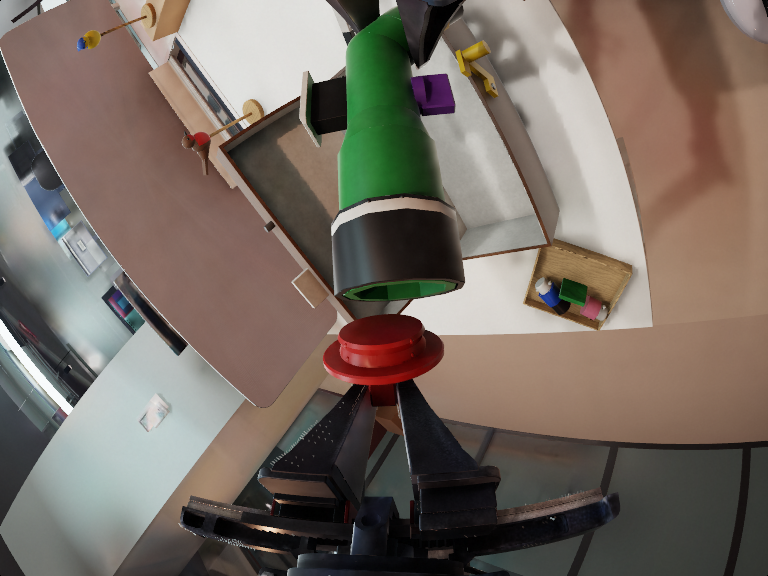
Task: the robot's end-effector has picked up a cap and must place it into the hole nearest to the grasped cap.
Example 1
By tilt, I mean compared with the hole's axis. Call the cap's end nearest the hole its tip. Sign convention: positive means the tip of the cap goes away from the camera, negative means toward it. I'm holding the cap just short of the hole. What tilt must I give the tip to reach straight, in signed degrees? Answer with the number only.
24.0

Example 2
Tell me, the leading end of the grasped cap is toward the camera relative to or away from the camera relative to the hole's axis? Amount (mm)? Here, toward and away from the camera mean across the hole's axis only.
Hard to tell from this view: somewhere between 3.0 mm toward and 9.0 mm away. I'd look again from closer, or from another side.
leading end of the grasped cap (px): (380, 327)
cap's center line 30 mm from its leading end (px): (387, 383)
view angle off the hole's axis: 80.9°
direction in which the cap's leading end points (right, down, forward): [-0.11, -0.96, -0.24]
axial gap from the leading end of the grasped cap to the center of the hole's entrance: 16.0 mm
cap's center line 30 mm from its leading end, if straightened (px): (385, 391)
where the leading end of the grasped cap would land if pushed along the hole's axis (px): (377, 294)
